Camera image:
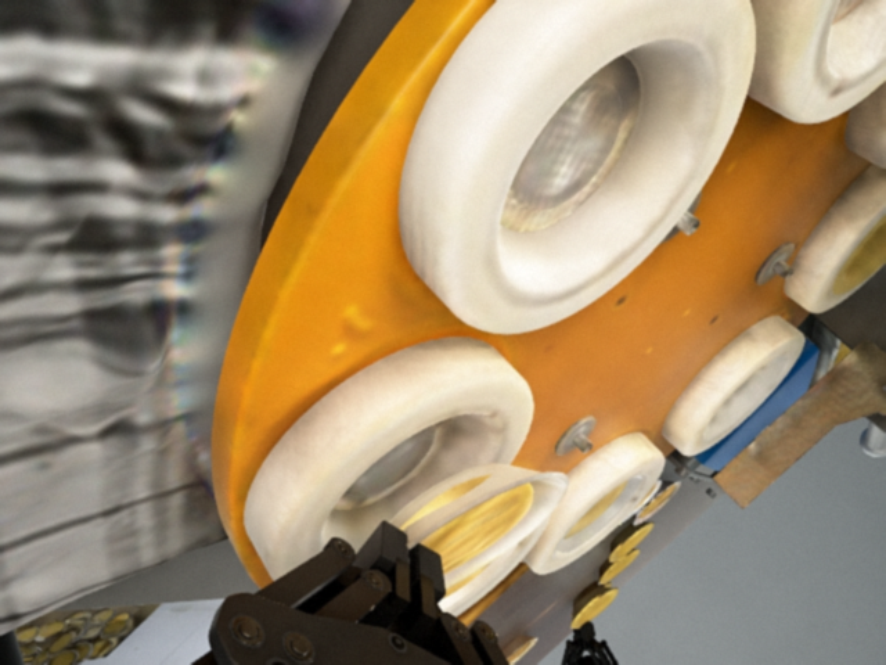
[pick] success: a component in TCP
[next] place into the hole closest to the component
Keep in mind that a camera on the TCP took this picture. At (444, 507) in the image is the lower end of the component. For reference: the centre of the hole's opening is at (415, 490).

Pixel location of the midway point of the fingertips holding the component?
(393, 541)
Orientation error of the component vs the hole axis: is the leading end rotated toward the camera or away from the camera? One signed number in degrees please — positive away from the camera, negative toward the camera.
-3
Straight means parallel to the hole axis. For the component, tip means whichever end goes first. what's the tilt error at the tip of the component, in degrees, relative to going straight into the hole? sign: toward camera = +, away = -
+3°
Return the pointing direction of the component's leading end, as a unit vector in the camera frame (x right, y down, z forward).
[-0.49, -0.73, 0.48]
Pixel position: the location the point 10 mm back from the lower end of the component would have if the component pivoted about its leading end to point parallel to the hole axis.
(462, 532)
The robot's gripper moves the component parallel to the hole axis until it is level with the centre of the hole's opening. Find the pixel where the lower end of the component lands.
(422, 477)
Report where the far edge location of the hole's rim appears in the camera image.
(436, 518)
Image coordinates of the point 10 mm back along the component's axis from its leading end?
(460, 534)
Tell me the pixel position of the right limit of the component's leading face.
(509, 466)
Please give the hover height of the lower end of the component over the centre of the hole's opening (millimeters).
13
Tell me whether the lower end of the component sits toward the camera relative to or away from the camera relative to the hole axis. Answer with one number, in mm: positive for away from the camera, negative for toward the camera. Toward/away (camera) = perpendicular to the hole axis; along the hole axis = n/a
-5
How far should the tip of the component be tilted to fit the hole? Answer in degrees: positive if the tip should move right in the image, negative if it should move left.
-6°
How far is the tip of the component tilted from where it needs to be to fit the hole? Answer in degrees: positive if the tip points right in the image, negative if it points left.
+6°
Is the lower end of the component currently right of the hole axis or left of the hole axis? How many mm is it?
4 mm right
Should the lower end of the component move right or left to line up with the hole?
left
